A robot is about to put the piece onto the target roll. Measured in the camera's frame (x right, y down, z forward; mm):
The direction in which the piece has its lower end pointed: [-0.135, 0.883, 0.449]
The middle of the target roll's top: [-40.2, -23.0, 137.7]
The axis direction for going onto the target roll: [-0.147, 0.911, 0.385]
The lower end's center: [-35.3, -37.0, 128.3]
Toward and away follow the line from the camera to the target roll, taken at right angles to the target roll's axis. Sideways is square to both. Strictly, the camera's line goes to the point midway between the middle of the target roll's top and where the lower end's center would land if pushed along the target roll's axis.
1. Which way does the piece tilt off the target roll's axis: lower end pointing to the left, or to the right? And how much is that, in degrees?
2° right
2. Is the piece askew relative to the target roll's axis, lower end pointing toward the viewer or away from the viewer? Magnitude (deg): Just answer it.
4° away
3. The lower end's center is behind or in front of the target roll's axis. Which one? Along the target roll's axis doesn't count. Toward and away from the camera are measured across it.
In front
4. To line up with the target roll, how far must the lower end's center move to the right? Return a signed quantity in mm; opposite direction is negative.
-1.5
